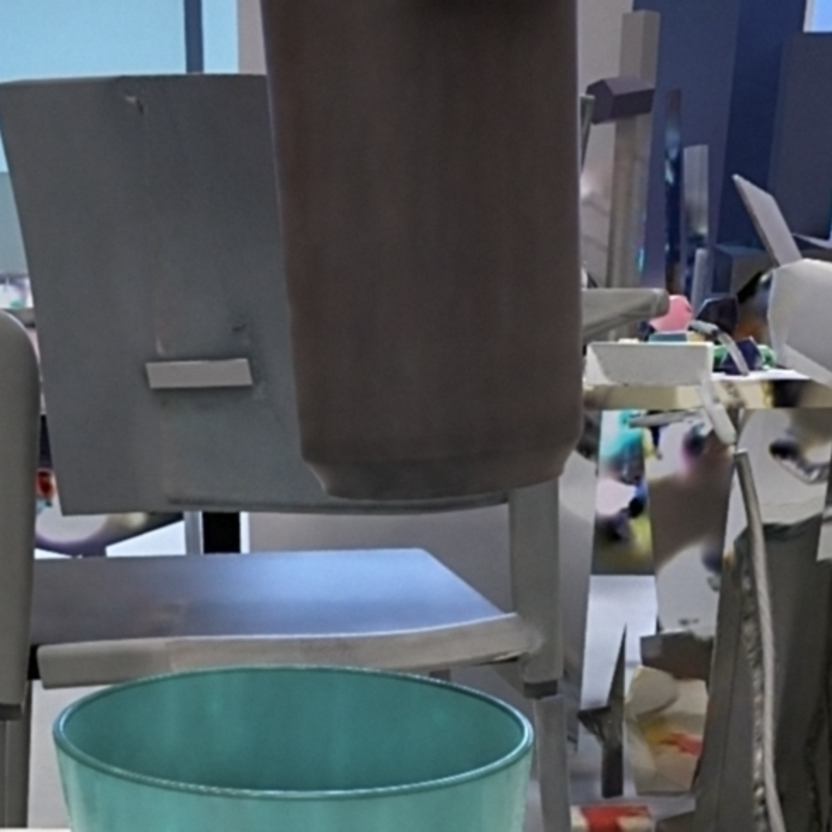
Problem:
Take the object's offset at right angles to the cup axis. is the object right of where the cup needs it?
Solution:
yes
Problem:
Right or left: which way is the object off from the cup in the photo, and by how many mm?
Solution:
Right, 14 mm
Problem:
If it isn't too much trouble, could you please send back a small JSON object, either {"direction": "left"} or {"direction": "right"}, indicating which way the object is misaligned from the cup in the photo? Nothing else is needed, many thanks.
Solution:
{"direction": "right"}
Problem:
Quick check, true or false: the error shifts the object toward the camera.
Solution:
False
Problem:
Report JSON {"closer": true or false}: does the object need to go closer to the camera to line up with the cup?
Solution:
{"closer": true}
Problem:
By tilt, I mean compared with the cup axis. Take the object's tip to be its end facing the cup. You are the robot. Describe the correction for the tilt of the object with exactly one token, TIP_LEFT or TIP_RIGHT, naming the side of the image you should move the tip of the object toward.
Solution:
TIP_LEFT
